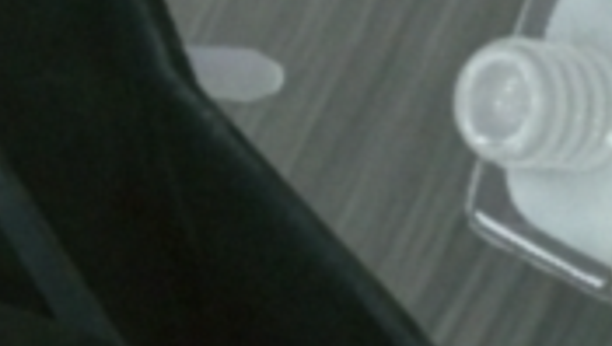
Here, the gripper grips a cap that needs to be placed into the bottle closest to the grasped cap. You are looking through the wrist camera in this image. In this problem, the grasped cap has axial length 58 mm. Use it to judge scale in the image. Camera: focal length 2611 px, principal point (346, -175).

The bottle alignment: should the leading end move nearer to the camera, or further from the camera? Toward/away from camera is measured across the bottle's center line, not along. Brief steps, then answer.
Leading end at (273, 77), bottle at (494, 100)
Gap along the axis ≈ 25.2 mm
Pushed straight in, it lands at (469, 96)
Its miss has a component of 26.1 px further from the camera
Scale that way ≈ 8.44 px/mm
Offset = 26.1 / 8.44 = 3.1 mm
Answer: Nearer
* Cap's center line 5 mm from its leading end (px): (233, 73)
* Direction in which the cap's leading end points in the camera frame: [0.64, 0.14, 0.76]
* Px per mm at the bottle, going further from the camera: 8.5
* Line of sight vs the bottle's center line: 40°
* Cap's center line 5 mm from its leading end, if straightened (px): (231, 73)
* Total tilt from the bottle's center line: 3°
